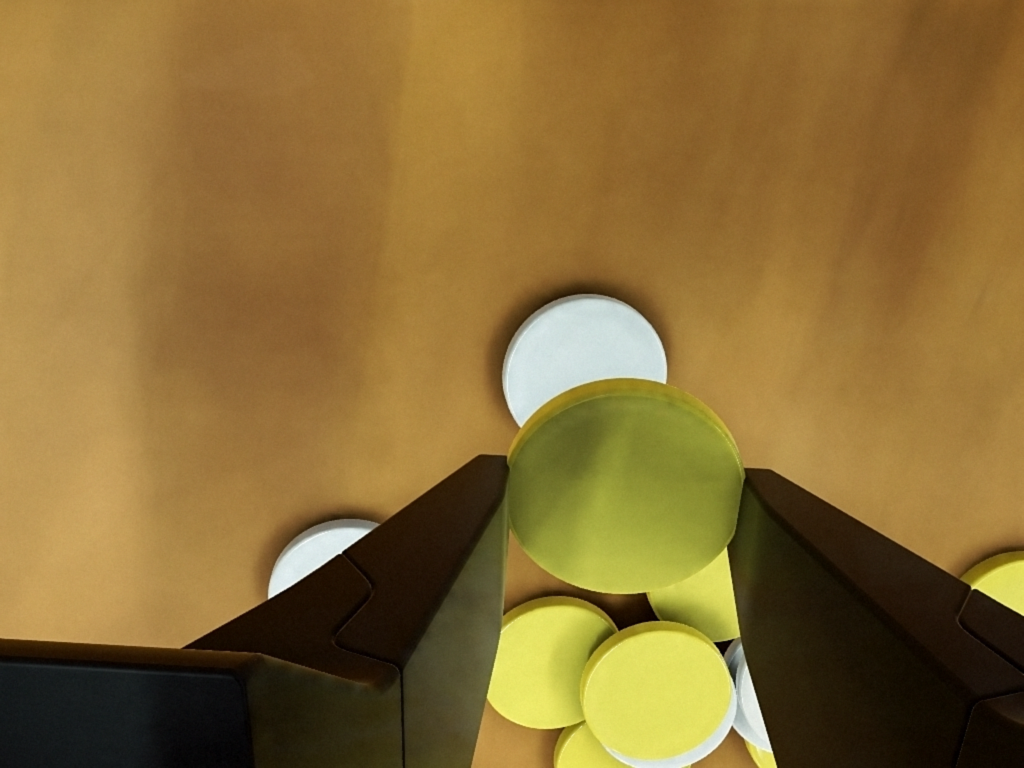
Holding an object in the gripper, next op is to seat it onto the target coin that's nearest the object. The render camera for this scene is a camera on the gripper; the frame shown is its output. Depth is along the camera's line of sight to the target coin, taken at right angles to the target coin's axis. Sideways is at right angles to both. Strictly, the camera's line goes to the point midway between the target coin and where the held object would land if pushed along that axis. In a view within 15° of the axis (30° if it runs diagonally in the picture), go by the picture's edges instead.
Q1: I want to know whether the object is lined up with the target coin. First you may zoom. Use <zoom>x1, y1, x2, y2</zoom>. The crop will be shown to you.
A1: <zoom>390, 210, 860, 680</zoom>
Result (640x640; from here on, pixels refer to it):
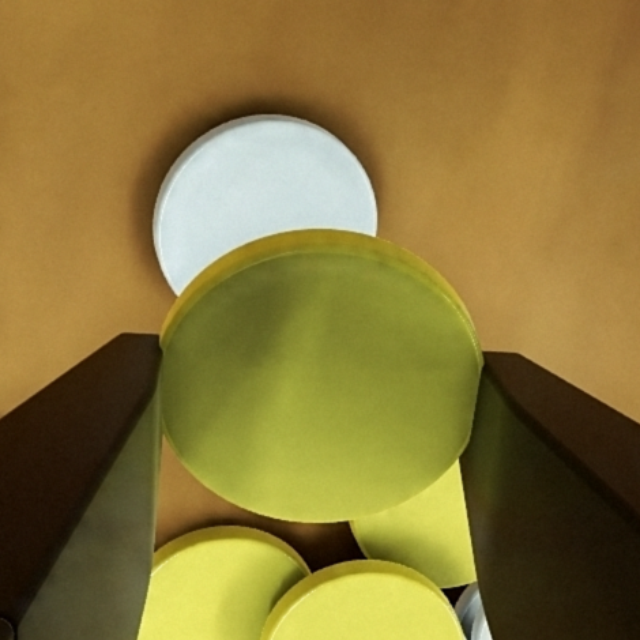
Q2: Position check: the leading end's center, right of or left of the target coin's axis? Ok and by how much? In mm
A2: left, 3.2 mm
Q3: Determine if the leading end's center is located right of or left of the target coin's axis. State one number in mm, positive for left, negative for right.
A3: 3.2
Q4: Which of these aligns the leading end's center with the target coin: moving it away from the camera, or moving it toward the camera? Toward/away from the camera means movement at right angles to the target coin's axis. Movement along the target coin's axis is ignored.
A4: away
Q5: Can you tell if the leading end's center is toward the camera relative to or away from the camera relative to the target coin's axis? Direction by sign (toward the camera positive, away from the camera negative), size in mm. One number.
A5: 5.0
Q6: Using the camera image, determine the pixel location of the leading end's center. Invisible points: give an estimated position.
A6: x=315, y=370
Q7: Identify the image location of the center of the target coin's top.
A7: x=268, y=230
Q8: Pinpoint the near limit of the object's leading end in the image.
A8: x=238, y=244
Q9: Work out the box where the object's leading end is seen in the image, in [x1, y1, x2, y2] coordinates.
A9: [155, 226, 478, 498]
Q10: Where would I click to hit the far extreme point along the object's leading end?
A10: x=385, y=486
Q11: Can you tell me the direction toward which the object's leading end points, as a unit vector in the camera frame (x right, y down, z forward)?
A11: [0.06, -0.44, 0.90]
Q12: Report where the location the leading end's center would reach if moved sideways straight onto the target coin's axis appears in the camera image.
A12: x=371, y=395
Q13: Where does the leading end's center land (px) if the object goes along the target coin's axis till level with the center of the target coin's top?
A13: x=227, y=212
